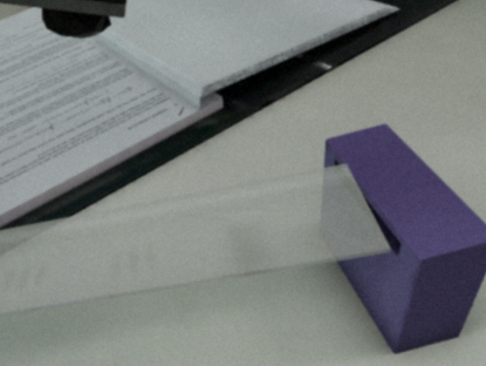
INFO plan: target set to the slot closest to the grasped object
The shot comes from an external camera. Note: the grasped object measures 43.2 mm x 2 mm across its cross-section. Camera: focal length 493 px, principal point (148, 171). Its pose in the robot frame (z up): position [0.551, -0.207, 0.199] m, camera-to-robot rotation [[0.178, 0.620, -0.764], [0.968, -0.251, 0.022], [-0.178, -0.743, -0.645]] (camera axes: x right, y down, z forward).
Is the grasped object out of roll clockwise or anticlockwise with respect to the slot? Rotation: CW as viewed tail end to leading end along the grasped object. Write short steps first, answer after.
Across its leading end, its midline runs from (346, 165) to (390, 250)
Matched to the slot, that would run from (346, 163) to (390, 251)
So it's rolled about 2° anticlockwise
Final answer: Anticlockwise
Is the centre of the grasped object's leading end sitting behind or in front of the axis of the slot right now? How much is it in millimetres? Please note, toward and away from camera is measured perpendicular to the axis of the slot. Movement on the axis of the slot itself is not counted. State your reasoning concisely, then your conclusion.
Leading end at (366, 203), slot at (363, 203)
Gap along the axis ≈ 6.2 mm
Pushed straight in, it lands at (383, 199)
Its miss has a component of 19.7 px toward the viewer
Scale that way ≈ 1.2 px/mm
Offset = 19.7 / 1.2 = 16.4 mm
Final answer: In front, 16.4 mm
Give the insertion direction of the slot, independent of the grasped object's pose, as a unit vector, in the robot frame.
[0.00, 1.00, 0.00]
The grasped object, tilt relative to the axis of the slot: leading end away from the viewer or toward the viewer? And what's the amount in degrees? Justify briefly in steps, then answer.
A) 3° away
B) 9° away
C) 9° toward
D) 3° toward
If it were straight, the grasped object would be seen about 67° from end-on
It's seen about 76° from end-on
Its tail end leans 76 - 67 = 9° away from the viewer, so its leading end points toward the viewer
Final answer: C
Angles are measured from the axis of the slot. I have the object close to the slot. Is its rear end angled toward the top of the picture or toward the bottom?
Top
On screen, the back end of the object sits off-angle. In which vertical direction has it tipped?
Up
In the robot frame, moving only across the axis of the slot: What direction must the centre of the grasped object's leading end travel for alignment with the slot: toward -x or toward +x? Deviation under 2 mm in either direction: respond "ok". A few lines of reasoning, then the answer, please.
Move toward the bottom of the picture ≈ -0.1 mm, along [0.77, 0.00, -0.64]
Move away from the viewer ≈ 16.4 mm, along [-0.64, 0.00, -0.77]
x: -0.1 × 0.77 + 16.4 × -0.64 = -10.6 mm
Final answer: -x
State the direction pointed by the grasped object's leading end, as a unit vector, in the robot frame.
[0.16, 0.98, 0.07]
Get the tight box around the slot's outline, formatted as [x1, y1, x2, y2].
[333, 158, 401, 257]
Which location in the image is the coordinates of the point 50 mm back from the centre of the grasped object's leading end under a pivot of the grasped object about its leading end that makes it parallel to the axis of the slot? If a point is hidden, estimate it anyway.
(228, 240)
